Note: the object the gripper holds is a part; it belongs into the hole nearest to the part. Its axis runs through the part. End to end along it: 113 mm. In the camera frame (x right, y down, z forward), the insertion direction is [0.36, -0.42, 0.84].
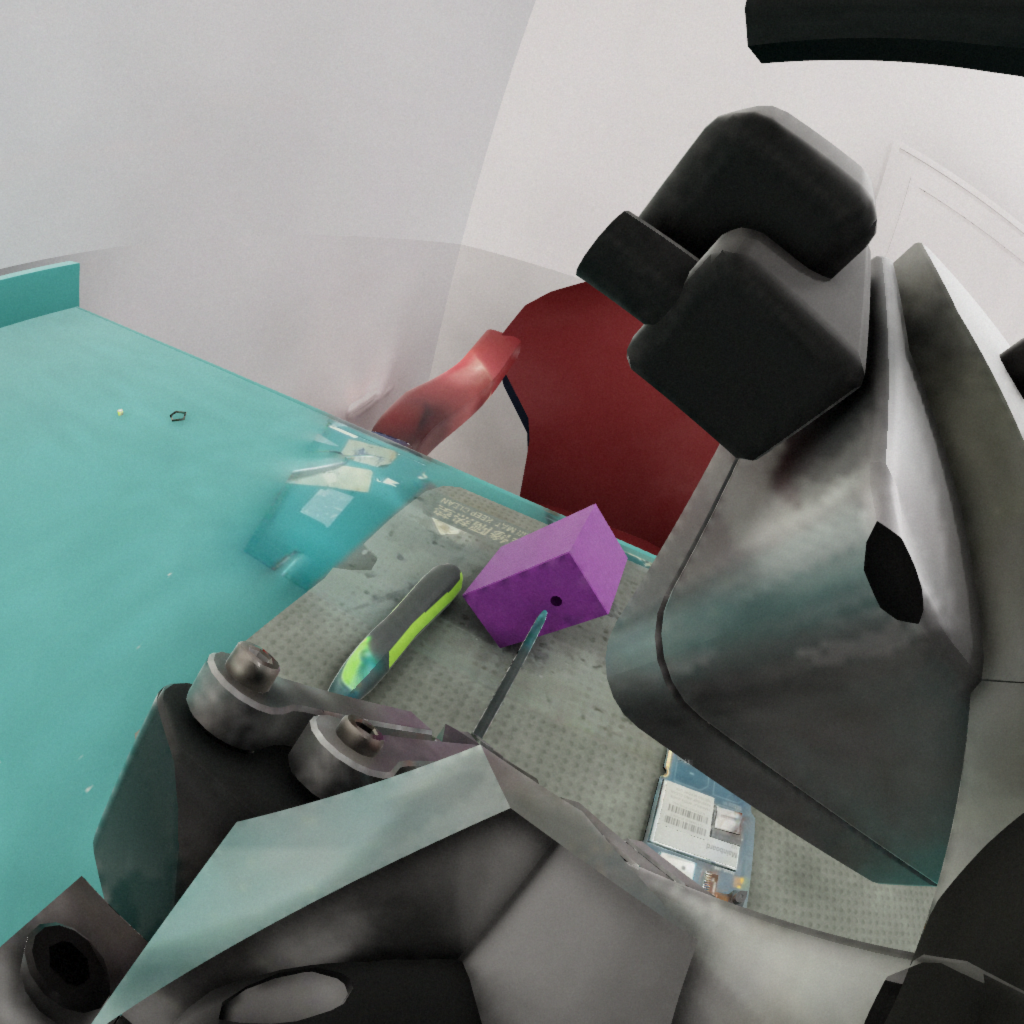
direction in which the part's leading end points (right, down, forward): [0.40, -0.55, 0.73]
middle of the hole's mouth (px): (556, 601)
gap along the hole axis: 6.5 mm
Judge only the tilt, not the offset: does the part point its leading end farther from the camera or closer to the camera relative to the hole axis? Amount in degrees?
10° closer
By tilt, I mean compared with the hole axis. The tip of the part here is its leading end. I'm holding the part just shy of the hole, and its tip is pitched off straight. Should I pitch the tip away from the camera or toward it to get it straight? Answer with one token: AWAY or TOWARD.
AWAY
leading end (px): (545, 611)
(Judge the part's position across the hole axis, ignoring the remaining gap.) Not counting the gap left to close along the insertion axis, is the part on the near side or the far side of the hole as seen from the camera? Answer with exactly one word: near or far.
far
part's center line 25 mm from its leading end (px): (519, 659)
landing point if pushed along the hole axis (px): (549, 602)
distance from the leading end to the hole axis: 2.9 mm
